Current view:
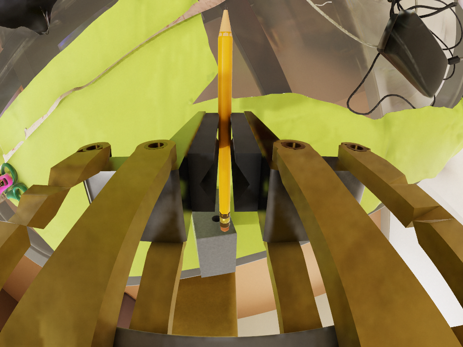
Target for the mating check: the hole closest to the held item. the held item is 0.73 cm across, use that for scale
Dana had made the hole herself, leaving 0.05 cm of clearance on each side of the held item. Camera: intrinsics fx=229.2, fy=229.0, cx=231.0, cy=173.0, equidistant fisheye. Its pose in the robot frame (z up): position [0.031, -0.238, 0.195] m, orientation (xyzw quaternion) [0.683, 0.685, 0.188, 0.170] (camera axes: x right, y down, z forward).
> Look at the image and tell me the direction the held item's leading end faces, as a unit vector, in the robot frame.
[1.00, 0.00, -0.01]

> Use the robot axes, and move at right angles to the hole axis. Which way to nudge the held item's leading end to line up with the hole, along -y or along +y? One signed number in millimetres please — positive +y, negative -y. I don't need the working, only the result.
-6.7

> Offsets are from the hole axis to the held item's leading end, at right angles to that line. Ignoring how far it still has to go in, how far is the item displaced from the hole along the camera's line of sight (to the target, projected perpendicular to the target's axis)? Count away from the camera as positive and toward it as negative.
-21.7 mm

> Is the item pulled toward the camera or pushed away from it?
pulled

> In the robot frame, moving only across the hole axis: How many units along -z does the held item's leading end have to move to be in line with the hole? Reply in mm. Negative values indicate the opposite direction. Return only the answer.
+21.5

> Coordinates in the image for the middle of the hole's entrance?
(216, 218)

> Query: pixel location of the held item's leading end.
(224, 229)

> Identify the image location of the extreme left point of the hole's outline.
(211, 218)

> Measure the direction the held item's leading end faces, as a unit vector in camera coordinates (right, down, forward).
[-0.01, 0.87, 0.50]

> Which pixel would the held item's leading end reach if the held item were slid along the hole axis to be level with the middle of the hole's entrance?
(224, 236)
